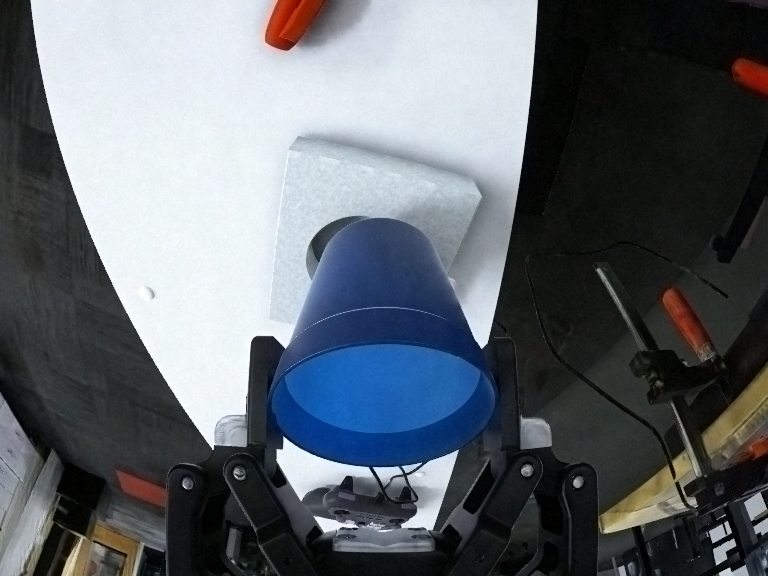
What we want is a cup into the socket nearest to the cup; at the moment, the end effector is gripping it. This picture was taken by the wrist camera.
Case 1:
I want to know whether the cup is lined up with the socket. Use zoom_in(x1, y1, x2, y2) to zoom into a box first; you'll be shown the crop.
zoom_in(170, 30, 640, 500)
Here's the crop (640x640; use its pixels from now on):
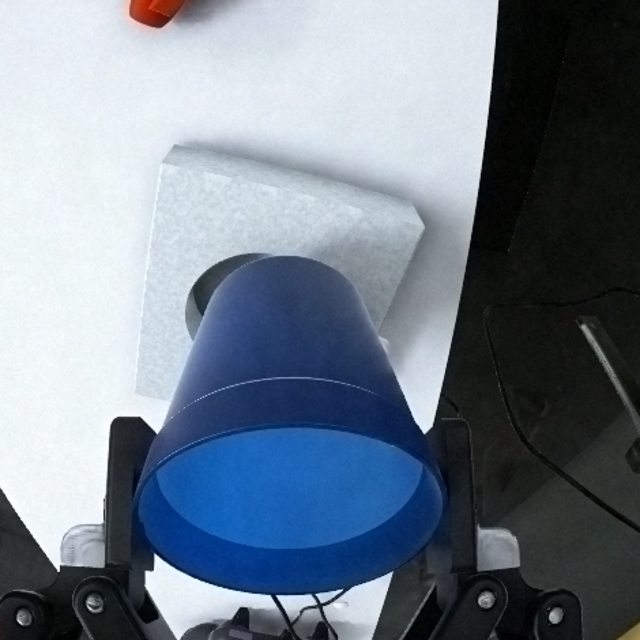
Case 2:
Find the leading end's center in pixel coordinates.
(285, 323)
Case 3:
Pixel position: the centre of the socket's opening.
(259, 320)
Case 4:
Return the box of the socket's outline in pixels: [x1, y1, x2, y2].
[185, 252, 334, 377]
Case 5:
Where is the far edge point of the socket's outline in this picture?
(258, 377)
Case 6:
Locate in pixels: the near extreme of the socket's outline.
(261, 252)
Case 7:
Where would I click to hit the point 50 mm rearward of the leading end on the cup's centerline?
(288, 426)
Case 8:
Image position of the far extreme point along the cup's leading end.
(282, 381)
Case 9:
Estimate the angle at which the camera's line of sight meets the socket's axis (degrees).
35°
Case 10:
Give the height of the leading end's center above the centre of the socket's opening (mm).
24 mm
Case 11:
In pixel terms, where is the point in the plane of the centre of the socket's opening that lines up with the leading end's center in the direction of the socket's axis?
(286, 288)
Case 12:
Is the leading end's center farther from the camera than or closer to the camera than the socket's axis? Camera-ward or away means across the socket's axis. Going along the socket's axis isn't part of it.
closer
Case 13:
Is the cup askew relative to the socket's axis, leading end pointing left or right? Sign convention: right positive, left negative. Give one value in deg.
-1
